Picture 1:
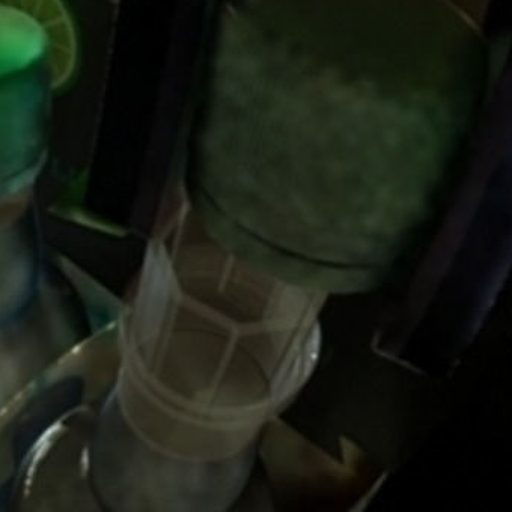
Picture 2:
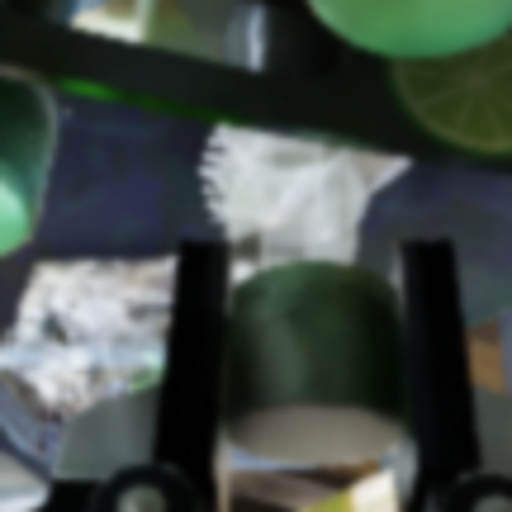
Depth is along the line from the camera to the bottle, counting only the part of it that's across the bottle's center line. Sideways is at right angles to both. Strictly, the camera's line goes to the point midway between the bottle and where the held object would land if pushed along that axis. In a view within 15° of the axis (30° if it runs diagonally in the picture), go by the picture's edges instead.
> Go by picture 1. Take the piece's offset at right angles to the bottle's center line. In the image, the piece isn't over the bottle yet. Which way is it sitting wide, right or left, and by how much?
Right, 3.9 mm
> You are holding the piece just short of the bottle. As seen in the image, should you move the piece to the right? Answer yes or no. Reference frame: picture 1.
No
